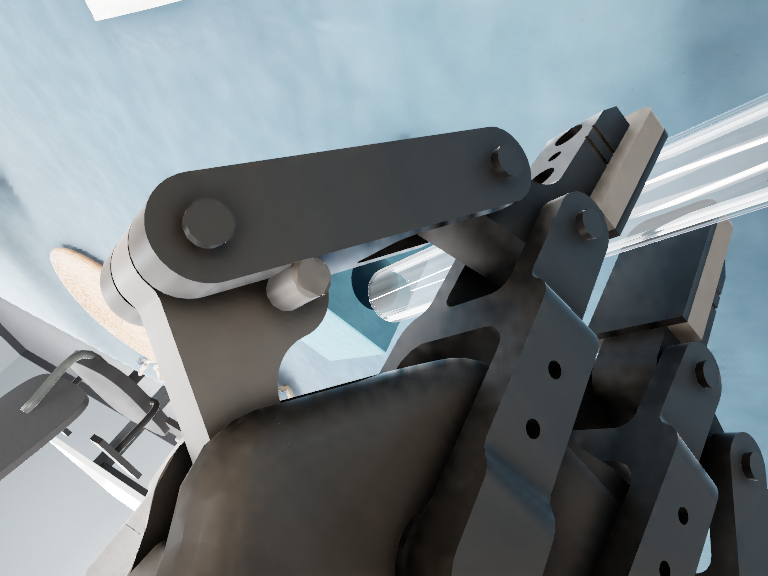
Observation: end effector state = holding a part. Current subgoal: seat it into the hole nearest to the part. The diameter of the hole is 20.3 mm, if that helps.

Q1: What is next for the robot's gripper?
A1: Tilt the part's rear end 4° toward the bottom of the picture, pivoting on its leading end. Move the part 5.9 mm toward the top of the picture and 3.6 mm toward the viewer. Then guide it straight in.
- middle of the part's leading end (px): (391, 295)
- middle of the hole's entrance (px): (375, 282)
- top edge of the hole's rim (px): (367, 254)
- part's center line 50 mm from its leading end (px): (488, 258)
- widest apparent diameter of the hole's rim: 58 px
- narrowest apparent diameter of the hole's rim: 46 px
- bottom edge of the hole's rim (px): (383, 309)
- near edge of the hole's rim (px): (352, 288)
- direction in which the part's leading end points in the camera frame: [-0.55, 0.22, 0.81]
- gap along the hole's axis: 2.0 mm
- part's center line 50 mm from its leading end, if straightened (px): (494, 268)
